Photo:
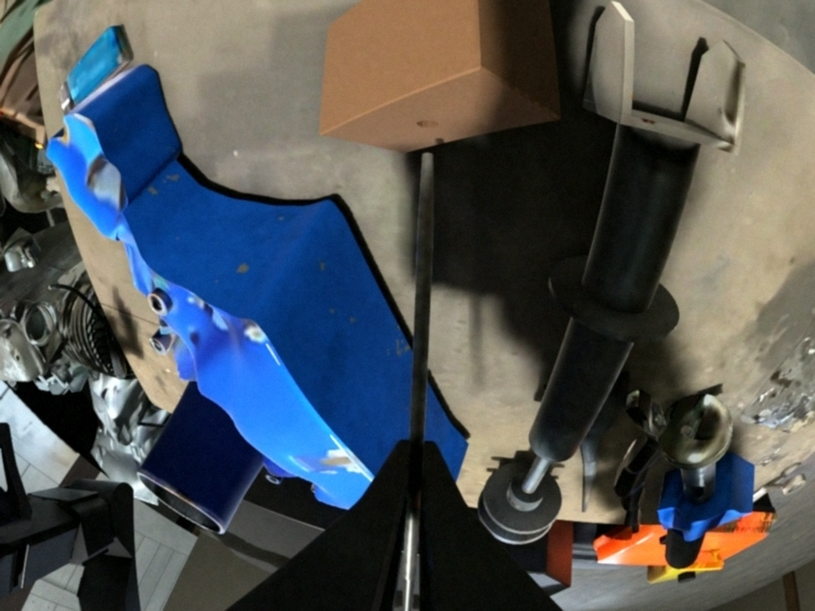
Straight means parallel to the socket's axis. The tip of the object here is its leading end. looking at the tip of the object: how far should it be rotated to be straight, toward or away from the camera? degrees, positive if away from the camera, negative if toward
-5.6°
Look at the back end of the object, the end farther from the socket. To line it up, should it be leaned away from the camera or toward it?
Away
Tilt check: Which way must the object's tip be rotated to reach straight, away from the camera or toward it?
The tip must be rotated 5.6° toward the camera.
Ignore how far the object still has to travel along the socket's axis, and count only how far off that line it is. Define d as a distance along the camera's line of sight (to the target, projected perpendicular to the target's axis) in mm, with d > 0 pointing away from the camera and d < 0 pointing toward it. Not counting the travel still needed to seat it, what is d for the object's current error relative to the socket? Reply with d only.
3
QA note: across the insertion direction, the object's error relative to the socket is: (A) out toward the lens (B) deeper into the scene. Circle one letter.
B
